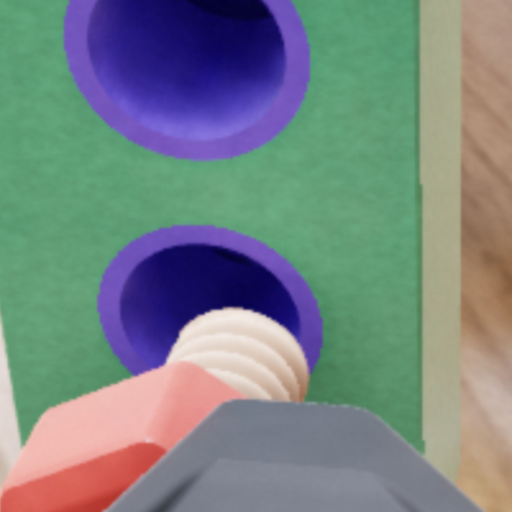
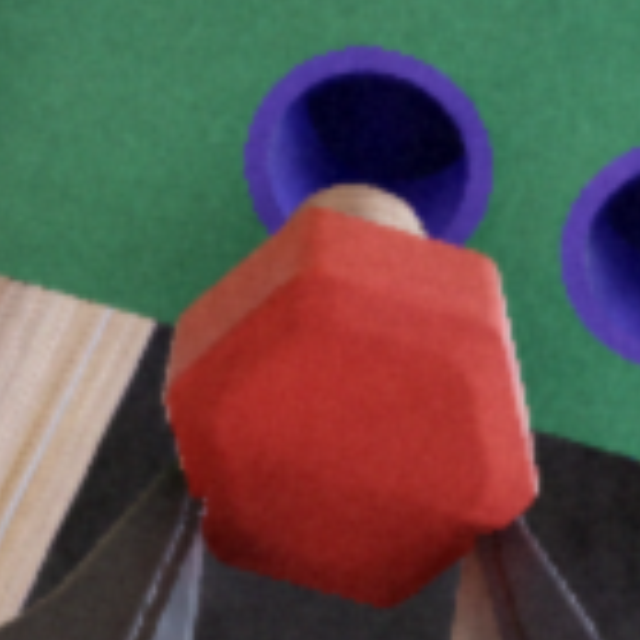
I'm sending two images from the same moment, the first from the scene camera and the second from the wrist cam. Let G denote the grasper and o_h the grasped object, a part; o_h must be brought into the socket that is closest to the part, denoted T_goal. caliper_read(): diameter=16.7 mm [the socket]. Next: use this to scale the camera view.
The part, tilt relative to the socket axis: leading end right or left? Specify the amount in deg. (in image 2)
left, 8°
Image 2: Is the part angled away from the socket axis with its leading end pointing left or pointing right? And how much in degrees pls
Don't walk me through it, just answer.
left, 8°
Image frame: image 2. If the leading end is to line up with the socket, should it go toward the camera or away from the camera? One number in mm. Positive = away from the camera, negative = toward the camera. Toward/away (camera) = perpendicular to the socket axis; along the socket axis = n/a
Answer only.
-4
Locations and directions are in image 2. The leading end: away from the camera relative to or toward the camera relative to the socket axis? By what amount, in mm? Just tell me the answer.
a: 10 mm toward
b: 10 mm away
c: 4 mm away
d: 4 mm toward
c
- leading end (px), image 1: (242, 365)
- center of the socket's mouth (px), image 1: (209, 321)
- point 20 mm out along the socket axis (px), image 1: (158, 462)
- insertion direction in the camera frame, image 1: [0.21, -0.65, 0.73]
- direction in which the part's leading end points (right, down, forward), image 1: [0.22, -0.55, 0.81]
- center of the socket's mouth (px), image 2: (367, 168)
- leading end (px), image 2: (352, 250)
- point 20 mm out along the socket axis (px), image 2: (333, 255)
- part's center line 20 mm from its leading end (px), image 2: (351, 358)
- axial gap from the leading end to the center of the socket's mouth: 7 mm
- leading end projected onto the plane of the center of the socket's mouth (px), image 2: (364, 219)
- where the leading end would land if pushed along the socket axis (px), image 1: (258, 316)
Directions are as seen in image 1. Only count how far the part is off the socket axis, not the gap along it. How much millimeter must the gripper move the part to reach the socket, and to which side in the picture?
4 mm to the left
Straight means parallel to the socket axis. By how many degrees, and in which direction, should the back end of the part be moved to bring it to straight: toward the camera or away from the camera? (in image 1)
7°, away from the camera
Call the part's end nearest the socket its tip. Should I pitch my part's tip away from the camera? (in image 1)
No.
